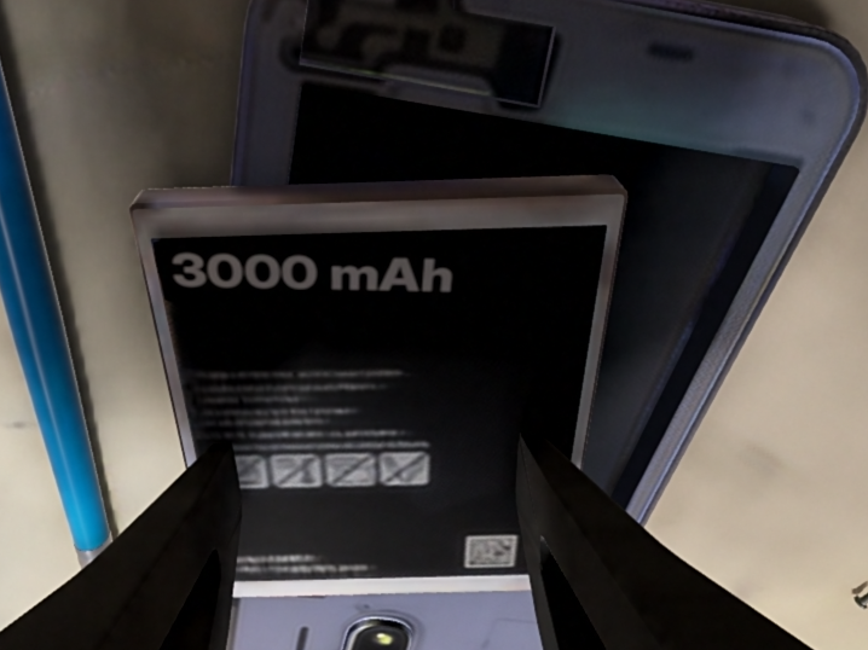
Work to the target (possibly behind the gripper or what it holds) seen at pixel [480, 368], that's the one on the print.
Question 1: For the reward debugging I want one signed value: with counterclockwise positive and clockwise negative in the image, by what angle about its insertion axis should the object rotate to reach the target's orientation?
-12°
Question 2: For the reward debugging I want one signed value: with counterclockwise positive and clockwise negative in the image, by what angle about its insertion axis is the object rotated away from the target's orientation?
12°
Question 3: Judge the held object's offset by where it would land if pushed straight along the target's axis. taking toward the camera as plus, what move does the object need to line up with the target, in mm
+5.6 mm
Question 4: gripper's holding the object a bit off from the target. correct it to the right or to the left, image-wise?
to the right
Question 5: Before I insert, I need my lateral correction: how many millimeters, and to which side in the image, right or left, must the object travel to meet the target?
15.9 mm, right
